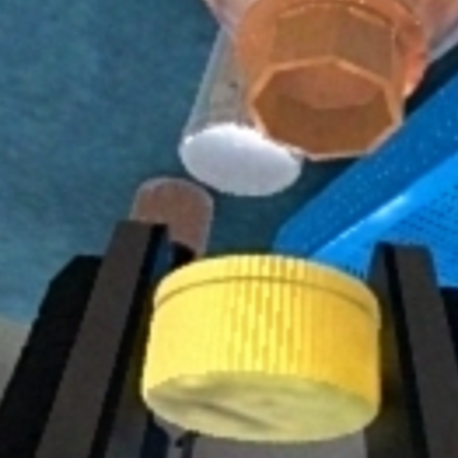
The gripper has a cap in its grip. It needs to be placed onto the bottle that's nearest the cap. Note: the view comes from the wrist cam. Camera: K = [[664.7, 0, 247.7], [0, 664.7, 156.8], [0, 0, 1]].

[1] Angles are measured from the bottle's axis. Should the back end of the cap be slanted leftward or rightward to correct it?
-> It should be slanted leftward.

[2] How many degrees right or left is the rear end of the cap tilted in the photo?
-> 5° right.

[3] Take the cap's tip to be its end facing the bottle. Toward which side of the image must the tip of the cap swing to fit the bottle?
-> Right

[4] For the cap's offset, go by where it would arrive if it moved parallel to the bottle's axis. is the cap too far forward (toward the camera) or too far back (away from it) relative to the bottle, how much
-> too far back, 6.1 mm

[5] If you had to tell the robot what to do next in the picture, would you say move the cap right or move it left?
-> I'd say move it right.

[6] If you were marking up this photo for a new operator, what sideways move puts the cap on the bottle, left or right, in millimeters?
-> Right, 4.4 mm
